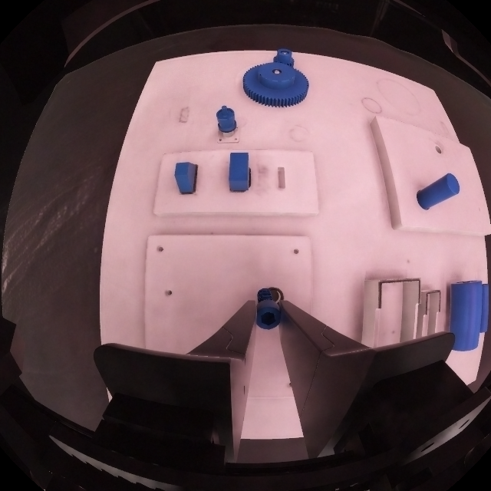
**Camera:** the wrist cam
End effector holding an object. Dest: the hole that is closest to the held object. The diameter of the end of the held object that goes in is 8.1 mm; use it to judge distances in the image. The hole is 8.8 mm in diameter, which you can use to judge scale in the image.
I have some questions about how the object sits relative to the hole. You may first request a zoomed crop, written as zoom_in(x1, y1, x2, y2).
zoom_in(210, 240, 310, 340)
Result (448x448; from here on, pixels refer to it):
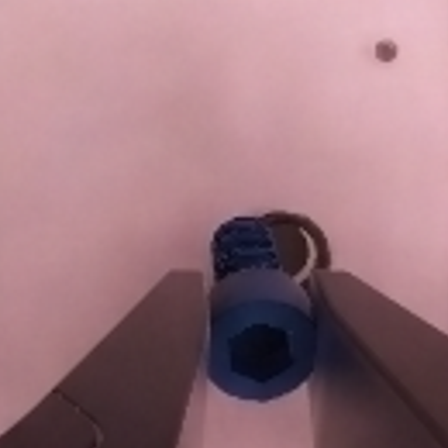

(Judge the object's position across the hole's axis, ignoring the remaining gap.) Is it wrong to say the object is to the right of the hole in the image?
Yes

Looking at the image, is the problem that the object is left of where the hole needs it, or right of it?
It's left of it.

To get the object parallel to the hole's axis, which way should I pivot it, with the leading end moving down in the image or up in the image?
down

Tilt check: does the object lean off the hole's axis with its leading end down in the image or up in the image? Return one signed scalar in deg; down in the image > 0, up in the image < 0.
-21

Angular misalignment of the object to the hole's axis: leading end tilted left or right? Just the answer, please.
left

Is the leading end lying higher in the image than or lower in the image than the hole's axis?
higher

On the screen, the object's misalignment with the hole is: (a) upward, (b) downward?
(a) upward

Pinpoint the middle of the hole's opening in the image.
[284, 256]

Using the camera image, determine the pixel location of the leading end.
[242, 243]

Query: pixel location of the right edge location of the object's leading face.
[273, 242]

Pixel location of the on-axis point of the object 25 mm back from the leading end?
[258, 338]

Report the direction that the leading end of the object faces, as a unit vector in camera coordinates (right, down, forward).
[0.01, -0.20, 0.98]

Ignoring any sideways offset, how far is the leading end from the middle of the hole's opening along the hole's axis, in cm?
Unclear when looking along the axis: about 0.50 to 2.00 cm. A look from the side would help.

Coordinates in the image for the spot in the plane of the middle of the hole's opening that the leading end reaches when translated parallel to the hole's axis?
[239, 239]

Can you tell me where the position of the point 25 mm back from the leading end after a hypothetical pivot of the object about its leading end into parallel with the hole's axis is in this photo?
[252, 258]
